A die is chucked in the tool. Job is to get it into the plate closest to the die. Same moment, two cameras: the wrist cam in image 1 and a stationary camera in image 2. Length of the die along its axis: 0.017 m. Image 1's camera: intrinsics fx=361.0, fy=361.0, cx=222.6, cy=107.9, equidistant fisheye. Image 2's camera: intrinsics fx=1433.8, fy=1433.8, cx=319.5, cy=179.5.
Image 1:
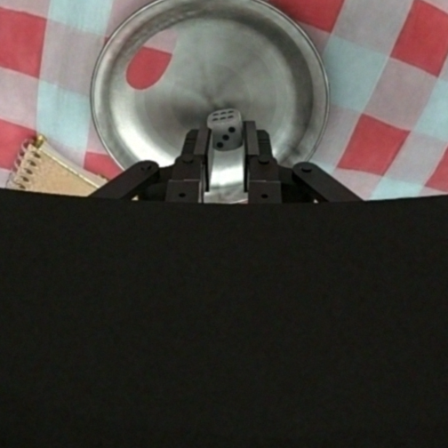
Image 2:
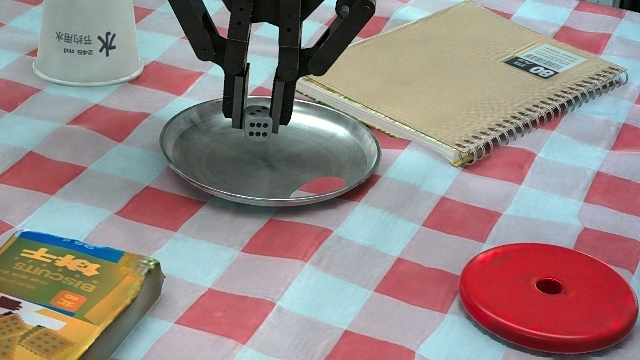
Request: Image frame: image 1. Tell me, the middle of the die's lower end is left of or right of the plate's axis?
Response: Right

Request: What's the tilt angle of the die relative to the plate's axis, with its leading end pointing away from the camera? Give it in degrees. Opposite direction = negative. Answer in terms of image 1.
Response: 0

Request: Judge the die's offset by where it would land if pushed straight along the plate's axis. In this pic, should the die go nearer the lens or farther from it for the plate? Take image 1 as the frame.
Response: Nearer

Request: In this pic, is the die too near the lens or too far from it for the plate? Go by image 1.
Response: Too far
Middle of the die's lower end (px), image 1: [226, 122]
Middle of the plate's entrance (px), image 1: [208, 110]
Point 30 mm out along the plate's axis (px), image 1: [205, 136]
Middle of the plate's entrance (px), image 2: [270, 145]
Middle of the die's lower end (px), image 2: [256, 135]
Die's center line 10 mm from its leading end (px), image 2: [257, 121]
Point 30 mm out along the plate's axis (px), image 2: [273, 102]
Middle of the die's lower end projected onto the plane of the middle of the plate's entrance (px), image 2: [255, 139]
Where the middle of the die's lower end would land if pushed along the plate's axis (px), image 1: [226, 120]
